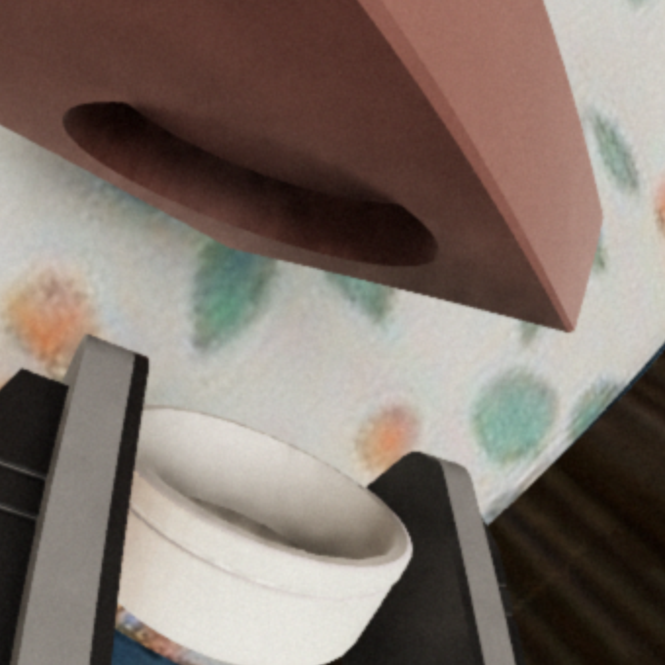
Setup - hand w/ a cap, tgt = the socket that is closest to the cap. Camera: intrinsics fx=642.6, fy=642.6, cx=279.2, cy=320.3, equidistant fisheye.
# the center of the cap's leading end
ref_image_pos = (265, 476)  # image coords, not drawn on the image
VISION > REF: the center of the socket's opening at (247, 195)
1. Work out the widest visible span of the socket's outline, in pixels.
399 px

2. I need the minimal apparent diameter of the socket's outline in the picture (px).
95 px

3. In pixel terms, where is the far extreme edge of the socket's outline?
(248, 231)

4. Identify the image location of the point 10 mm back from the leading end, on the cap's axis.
(232, 547)

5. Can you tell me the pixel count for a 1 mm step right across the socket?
9.1

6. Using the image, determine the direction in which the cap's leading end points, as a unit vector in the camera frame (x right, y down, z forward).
[0.40, -0.91, -0.09]

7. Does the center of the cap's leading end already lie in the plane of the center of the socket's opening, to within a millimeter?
no

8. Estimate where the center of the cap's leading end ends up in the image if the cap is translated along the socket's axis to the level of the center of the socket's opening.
(348, 239)

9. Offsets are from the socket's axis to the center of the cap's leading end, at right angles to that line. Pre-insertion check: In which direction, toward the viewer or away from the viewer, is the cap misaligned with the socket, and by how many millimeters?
Away from the viewer, 3.9 mm

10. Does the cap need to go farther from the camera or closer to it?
Closer to the camera, by 3.9 mm.

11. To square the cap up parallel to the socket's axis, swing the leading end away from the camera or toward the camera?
away

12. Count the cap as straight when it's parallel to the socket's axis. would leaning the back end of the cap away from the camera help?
no

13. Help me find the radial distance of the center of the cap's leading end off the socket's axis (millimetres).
13.0 mm
